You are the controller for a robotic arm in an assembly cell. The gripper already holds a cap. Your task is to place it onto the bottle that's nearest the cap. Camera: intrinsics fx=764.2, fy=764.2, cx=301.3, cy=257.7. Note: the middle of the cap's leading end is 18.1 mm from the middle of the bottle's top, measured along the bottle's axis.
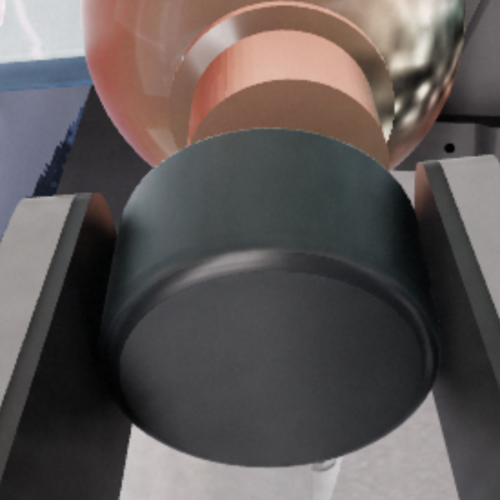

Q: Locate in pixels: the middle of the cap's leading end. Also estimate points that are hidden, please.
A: (270, 253)
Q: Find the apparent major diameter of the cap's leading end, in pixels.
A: 301 px
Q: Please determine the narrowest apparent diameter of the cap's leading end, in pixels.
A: 225 px
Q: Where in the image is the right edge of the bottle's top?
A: (390, 166)
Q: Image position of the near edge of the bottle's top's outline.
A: (282, 78)
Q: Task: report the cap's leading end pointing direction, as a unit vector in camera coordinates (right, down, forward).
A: [-0.04, -0.67, 0.74]
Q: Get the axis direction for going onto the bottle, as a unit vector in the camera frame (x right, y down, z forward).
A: [-0.06, -0.63, 0.78]
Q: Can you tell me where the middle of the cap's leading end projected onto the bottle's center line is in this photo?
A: (297, 267)
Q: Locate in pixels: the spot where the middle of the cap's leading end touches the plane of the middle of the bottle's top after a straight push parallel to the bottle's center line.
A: (265, 160)
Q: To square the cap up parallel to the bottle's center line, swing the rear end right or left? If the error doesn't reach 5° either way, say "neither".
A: neither
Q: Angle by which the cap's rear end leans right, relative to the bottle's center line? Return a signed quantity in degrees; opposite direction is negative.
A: -1
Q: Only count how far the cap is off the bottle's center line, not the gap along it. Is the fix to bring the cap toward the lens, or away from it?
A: Away from the lens, 2.1 mm.
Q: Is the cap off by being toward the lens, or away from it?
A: Toward the lens, 2.1 mm.
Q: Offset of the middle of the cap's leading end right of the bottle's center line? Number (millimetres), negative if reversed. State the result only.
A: -2.7
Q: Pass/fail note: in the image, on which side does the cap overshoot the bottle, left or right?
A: Left
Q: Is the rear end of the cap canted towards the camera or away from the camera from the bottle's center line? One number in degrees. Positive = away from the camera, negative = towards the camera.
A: 3
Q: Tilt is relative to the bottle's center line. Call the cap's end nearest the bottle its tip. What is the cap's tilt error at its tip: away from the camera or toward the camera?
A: The tip is off by 3° toward the camera.
